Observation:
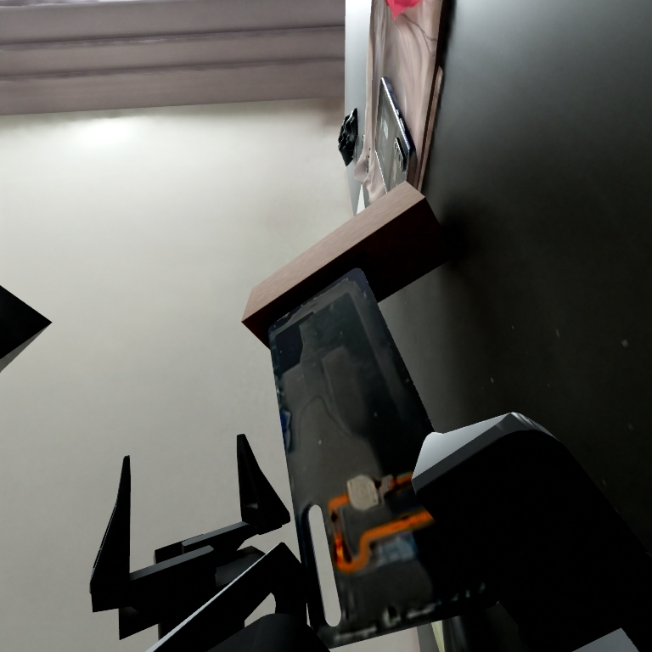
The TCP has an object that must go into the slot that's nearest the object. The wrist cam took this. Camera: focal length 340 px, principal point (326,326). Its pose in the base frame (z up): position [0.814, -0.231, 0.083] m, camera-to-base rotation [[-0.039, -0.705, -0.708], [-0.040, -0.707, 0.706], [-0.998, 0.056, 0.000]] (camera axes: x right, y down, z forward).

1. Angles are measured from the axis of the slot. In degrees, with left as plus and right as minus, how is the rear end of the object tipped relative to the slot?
-12°

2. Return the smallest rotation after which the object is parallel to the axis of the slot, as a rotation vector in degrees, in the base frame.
[-11, -2, 14]

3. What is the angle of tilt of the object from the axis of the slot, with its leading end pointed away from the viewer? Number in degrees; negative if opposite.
-13

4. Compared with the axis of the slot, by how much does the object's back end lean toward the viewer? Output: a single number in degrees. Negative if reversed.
-13

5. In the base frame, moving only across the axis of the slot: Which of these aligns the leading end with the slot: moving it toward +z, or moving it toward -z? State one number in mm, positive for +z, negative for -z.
-4.2

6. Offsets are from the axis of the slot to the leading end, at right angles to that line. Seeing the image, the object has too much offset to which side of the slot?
The left

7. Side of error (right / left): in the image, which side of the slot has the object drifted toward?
Left

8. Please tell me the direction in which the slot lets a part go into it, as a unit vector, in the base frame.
[-0.21, 0.98, 0.00]

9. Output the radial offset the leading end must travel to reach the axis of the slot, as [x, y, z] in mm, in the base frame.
[2.9, 0.6, -4.2]

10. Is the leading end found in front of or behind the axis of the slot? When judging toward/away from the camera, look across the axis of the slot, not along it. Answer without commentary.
Behind

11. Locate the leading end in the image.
(310,297)

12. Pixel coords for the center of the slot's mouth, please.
(317,285)

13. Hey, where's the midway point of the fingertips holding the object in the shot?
(362,505)

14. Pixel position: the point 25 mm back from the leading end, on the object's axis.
(319,326)

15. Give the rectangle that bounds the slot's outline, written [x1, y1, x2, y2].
[272, 249, 365, 317]

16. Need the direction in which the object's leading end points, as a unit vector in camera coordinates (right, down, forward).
[-0.23, -0.71, 0.67]

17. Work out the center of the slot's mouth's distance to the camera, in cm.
21.9 cm

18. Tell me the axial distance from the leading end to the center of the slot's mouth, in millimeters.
9.7

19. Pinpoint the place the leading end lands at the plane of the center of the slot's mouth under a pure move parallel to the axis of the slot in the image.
(310,290)

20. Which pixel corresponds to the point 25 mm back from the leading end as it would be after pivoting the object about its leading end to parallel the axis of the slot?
(310,318)
